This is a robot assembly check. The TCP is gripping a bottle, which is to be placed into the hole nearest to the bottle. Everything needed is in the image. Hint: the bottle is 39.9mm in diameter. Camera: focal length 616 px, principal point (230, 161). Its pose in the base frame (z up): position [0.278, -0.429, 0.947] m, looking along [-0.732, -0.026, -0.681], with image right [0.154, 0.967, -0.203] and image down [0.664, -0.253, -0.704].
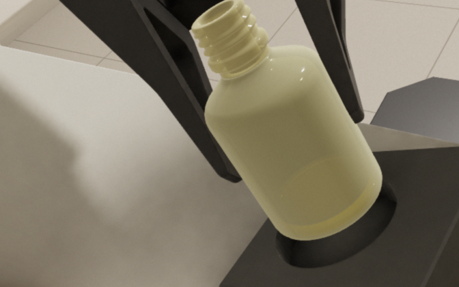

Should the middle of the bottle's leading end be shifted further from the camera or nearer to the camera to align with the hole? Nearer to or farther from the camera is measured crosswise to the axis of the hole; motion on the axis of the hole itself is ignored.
nearer

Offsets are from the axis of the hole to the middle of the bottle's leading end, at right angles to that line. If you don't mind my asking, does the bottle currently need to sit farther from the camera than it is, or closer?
closer

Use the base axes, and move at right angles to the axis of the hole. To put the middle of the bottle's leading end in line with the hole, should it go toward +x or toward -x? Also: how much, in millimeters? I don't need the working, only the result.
2.7 mm +x

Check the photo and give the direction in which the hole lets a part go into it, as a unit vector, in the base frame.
[0.27, 0.29, -0.92]

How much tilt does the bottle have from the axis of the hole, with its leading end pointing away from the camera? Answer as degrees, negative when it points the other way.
2

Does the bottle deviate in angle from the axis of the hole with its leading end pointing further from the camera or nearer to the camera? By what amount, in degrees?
2 degrees further

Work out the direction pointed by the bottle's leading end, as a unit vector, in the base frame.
[0.25, 0.29, -0.93]

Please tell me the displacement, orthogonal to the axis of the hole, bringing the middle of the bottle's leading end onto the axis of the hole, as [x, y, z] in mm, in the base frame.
[2.7, -1.6, 0.3]

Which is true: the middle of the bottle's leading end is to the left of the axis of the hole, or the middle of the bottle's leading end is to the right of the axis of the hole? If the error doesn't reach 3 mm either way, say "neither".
neither

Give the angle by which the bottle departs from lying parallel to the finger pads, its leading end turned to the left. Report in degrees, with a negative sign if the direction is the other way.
0

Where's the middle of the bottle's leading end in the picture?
(328, 199)

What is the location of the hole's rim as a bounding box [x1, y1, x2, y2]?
[275, 175, 396, 268]

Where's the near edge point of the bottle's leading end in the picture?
(347, 230)

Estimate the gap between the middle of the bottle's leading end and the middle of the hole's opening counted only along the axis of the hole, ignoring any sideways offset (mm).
6.0
